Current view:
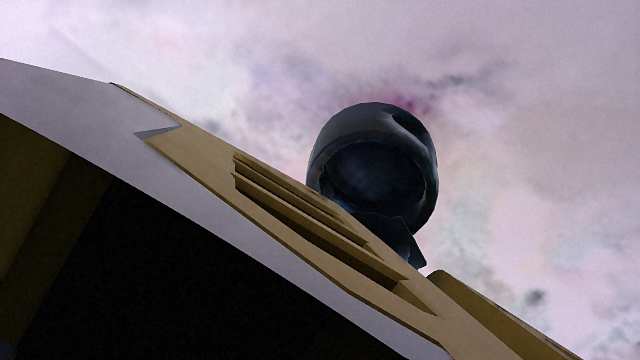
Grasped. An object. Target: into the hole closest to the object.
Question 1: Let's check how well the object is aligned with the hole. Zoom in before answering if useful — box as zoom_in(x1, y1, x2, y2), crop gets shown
zoom_in(200, 50, 510, 360)
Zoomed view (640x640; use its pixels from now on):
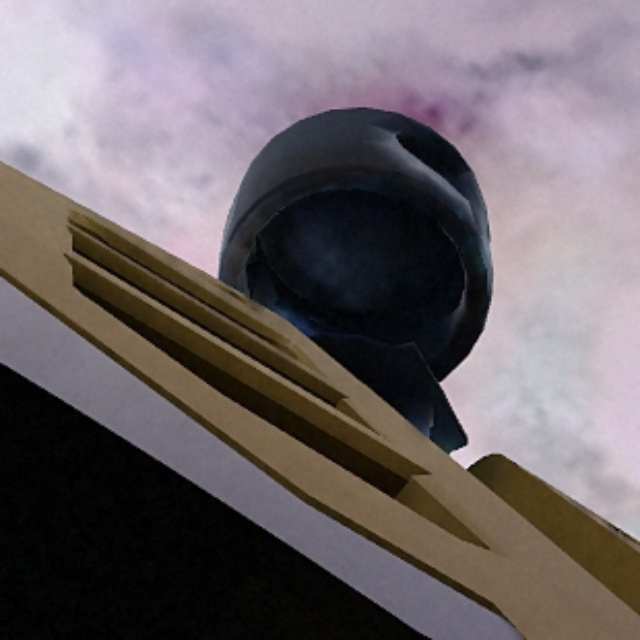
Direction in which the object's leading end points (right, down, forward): [0.16, -0.54, 0.82]
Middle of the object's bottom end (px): [343, 419]
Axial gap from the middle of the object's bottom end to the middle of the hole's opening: 0.15 cm

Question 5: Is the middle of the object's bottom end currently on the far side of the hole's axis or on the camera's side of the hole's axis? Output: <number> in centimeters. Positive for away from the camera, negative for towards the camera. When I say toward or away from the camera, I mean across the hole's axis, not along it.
0.77

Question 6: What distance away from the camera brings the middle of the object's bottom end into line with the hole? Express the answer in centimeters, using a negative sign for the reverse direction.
-0.77
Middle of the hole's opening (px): [352, 295]
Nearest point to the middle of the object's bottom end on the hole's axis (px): [351, 307]
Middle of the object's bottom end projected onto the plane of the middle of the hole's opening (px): [344, 406]

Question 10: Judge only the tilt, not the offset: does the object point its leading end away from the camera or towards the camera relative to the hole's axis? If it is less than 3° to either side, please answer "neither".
Towards

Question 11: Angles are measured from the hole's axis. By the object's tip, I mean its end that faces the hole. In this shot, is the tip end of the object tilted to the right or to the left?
It's tilted to the right.
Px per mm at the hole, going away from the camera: 15.0
